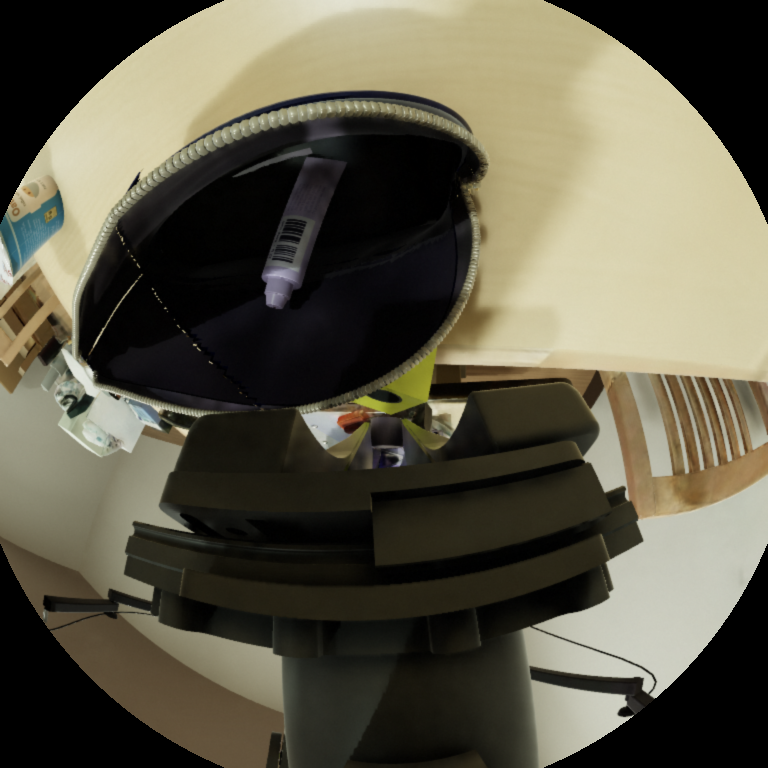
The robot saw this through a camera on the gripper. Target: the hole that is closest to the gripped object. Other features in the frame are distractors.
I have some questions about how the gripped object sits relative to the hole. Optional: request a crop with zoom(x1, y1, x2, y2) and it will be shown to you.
zoom(330, 370, 430, 470)
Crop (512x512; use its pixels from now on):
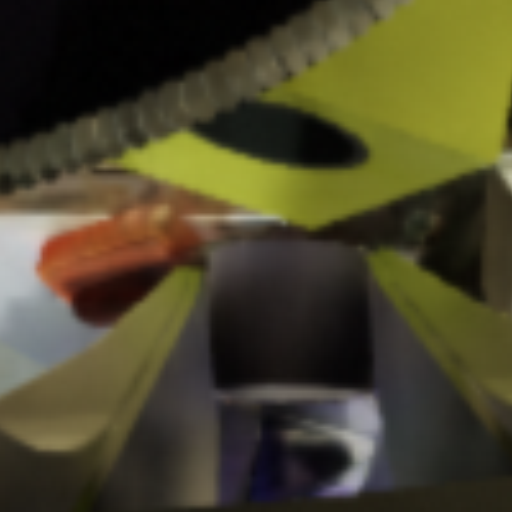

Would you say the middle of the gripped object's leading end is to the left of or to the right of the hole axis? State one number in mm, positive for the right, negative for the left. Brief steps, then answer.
Leading end at (292, 257), hole at (270, 134)
Gap along the axis ≈ 11.7 mm
Pushed straight in, it lands at (315, 155)
Its miss has a component of 49.1 px to the right
Scale that way ≈ 9.23 px/mm
Offset = 49.1 / 9.23 = 5.3 mm
Answer: 5.3

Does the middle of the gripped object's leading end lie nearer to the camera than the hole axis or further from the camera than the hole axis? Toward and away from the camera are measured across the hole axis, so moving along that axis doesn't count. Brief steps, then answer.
Leading end at (292, 257), hole at (270, 134)
Gap along the axis ≈ 11.7 mm
Pushed straight in, it lands at (315, 155)
Its miss has a component of 10.2 px further from the camera
Scale that way ≈ 2.68 px/mm
Offset = 10.2 / 2.68 = 3.8 mm
Answer: Further

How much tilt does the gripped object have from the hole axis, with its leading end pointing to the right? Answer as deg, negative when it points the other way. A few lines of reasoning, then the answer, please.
Leading end at (292, 257)
10 mm back along its center line: (290, 349)
If it were straight, that would be at (271, 346)
The difference has a component of 19.5 px to the right
At about 9.45 px/mm, that's 19.5 / 9.45 = 2.1 mm
Its tail end leans asin(2.1 / 10) = 12° that way, so its leading end points to the left
Answer: -12

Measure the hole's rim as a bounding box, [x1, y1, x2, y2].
[185, 100, 355, 165]

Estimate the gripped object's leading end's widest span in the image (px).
167 px

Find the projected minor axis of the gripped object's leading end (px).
35 px

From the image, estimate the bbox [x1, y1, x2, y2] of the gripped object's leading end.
[208, 239, 375, 273]

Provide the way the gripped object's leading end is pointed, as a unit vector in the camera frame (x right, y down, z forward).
[0.02, -0.94, 0.33]

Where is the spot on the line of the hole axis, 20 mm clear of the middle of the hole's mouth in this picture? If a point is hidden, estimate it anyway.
(227, 313)
